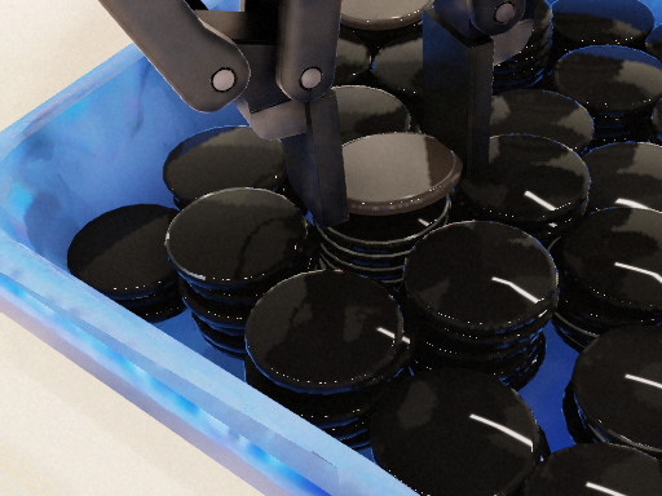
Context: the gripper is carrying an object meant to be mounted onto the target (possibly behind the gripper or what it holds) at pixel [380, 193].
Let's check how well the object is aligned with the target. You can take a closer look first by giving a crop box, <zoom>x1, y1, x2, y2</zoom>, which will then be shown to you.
<zoom>290, 50, 560, 320</zoom>
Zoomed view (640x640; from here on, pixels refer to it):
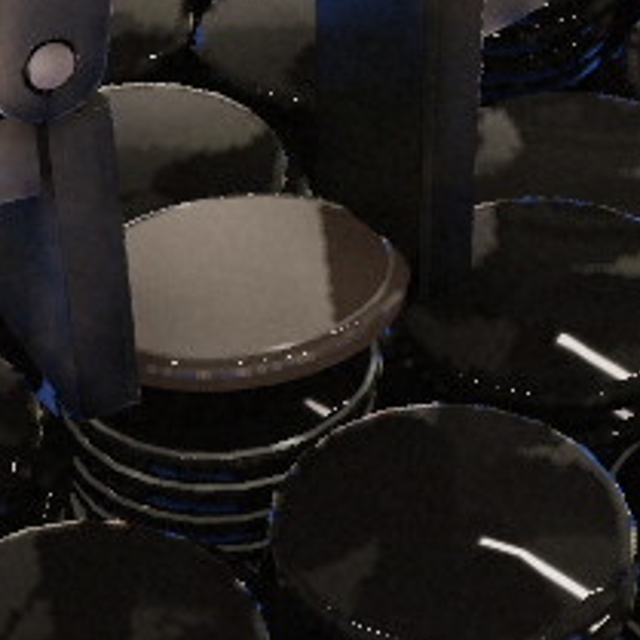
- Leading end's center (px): (234, 298)
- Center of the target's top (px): (215, 338)
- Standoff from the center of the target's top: 0.0098 m
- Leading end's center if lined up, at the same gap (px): (212, 269)
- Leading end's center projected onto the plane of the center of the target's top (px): (236, 368)
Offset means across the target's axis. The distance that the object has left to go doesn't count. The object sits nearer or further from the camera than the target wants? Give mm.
Nearer, 5.2 mm.
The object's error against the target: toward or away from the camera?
Toward
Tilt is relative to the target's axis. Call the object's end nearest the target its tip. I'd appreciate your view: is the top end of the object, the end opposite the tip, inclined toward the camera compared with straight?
No
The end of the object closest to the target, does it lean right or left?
It leans right.
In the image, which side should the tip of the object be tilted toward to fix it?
Left
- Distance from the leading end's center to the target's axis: 0.0056 m
